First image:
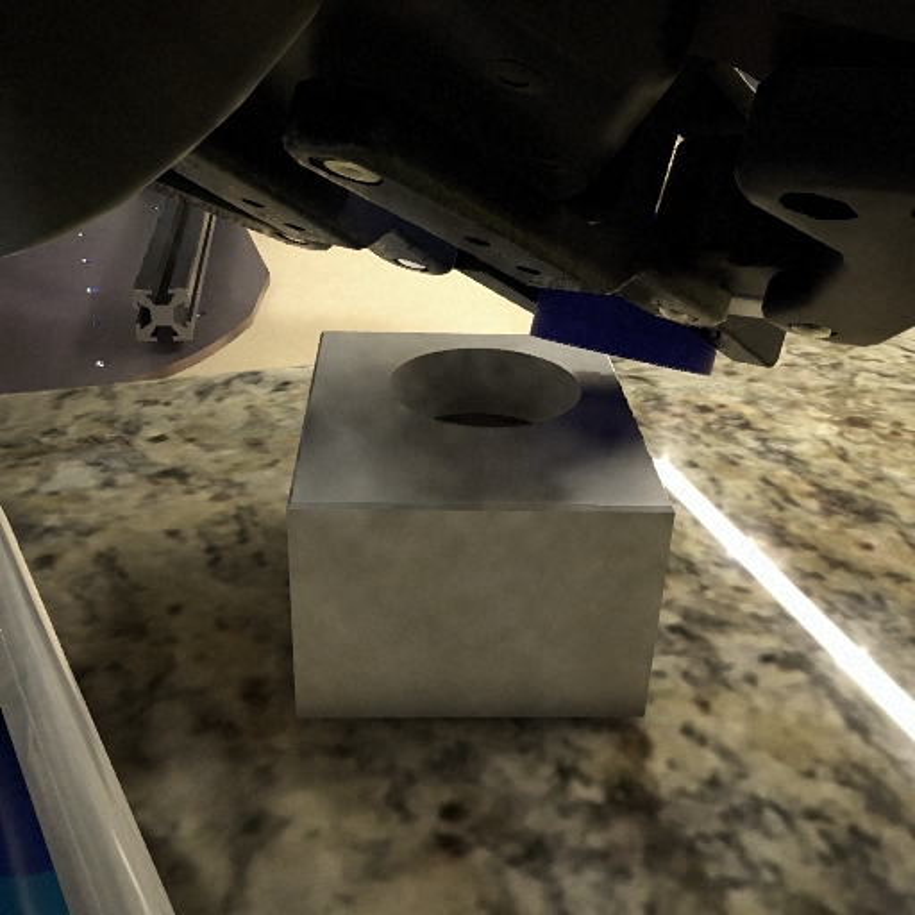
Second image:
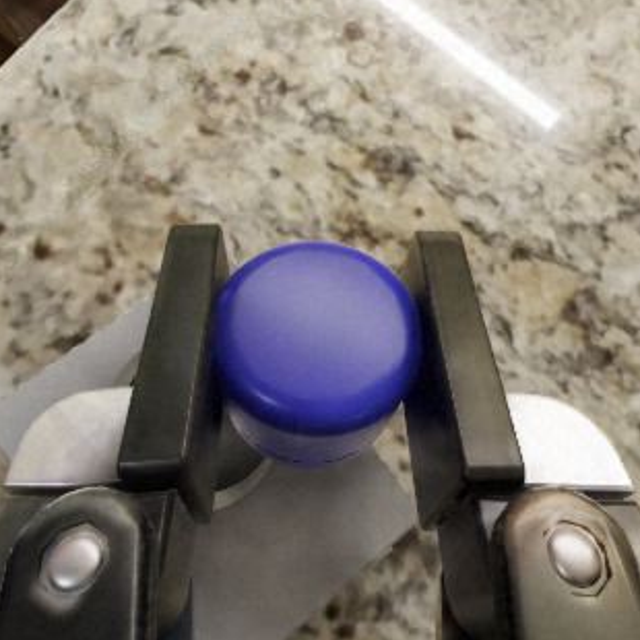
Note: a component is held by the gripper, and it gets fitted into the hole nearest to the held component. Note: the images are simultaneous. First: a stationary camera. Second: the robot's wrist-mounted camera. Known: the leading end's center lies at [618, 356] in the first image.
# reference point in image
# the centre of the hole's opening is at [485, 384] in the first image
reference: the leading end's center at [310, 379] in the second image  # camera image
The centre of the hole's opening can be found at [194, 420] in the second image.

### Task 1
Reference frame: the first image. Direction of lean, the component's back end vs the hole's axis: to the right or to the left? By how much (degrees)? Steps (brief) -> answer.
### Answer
Leading end at [618, 356]
10 mm back along its center line: [633, 295]
If it were straight, that would be at [625, 297]
The difference has a component of 9.5 px to the right
At about 6.32 px/mm, that's 9.5 / 6.32 = 1.5 mm
Its back end leans asin(1.5 / 10) = 9° that way, so its leading end points to the left
=> 9° right

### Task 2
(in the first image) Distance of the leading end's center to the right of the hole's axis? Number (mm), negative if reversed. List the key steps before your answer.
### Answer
Leading end at [618, 356], hole at [485, 384]
Gap along the axis ≈ 8.3 mm
Pushed straight in, it lands at [613, 402]
Its miss has a component of 129.4 px to the right
Scale that way ≈ 5.96 px/mm
Offset = 129.4 / 5.96 = 21.7 mm
=> 21.7

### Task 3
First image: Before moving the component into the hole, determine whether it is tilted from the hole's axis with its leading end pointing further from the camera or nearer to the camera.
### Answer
nearer

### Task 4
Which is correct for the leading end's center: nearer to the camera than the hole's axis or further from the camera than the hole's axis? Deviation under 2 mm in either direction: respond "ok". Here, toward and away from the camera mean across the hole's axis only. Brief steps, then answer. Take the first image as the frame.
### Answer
Leading end at [618, 356], hole at [485, 384]
Gap along the axis ≈ 8.3 mm
Pushed straight in, it lands at [613, 402]
Its miss has a component of 8.0 px nearer to the camera
Scale that way ≈ 2.46 px/mm
Offset = 8.0 / 2.46 = 3.3 mm
=> nearer
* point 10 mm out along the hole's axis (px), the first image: [487, 329]
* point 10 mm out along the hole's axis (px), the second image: [186, 427]
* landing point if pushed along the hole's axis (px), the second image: [305, 378]

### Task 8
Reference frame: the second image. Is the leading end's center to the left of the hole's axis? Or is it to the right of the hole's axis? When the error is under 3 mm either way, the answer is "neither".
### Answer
right
